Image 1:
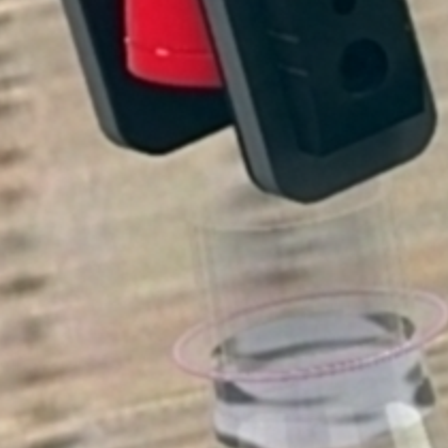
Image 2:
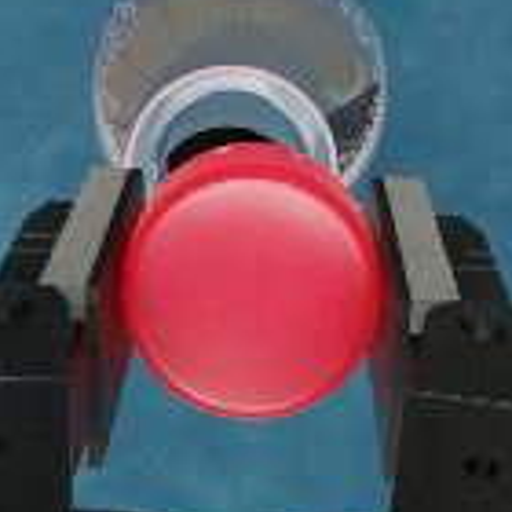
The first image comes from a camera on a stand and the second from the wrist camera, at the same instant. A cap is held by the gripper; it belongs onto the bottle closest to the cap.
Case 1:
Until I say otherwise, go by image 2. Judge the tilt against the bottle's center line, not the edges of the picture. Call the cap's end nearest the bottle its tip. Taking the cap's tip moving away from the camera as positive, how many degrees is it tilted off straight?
6°
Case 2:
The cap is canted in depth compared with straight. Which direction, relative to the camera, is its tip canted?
Away from the camera
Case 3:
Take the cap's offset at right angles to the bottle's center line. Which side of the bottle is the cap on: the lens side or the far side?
the far side
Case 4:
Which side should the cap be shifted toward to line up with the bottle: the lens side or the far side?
the lens side
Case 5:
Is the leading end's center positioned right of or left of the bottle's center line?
right
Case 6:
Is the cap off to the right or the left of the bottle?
It's off to the right.
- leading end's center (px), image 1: [260, 59]
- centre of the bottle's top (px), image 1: [289, 197]
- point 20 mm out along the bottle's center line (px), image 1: [263, 33]
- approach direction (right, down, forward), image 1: [0.17, 0.95, 0.26]
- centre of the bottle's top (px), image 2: [228, 200]
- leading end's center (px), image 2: [252, 262]
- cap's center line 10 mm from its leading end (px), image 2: [251, 281]
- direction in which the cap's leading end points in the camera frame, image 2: [0.03, -0.06, 1.00]
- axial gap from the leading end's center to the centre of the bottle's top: 1.8 cm
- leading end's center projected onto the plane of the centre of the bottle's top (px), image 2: [253, 220]
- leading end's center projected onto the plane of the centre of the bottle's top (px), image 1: [284, 208]
